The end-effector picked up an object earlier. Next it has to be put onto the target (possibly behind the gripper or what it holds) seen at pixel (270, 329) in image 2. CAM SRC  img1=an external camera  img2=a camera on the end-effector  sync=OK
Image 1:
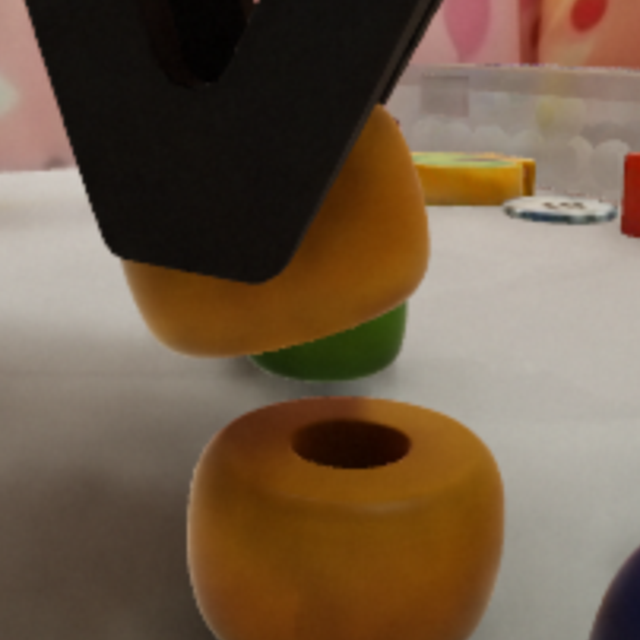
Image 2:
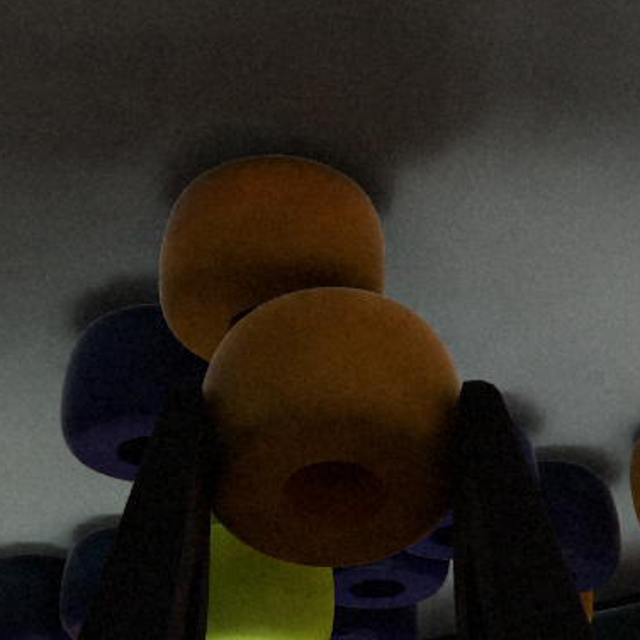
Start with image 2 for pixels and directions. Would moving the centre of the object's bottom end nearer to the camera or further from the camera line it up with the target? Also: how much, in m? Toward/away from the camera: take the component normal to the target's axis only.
Further, 0.0072 m
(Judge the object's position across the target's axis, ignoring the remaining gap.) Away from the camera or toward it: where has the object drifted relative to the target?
Toward it
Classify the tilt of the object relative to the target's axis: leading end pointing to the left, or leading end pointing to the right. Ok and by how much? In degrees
0°
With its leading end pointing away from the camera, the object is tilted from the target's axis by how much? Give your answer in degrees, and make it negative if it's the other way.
17
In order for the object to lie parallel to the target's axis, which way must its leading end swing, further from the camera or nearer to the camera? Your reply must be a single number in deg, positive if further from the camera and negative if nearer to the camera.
-17
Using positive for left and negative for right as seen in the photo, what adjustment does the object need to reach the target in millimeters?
+7.2 mm
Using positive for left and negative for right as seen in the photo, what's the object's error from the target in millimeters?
-7.2 mm
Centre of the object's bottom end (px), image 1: (296, 319)
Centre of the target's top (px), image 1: (350, 441)
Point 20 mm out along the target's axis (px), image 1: (358, 217)
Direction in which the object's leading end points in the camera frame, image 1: [0.26, 0.97, 0.02]
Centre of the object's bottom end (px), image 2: (331, 364)
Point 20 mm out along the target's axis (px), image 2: (263, 486)
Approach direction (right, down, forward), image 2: [-0.02, -0.77, 0.63]
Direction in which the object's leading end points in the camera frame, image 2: [-0.05, -0.56, 0.82]
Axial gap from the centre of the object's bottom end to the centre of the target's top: 0.0086 m
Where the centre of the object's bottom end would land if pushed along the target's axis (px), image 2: (331, 299)
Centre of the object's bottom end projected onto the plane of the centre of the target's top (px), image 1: (294, 403)
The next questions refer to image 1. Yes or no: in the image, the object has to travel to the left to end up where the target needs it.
No
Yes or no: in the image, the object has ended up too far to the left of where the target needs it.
Yes
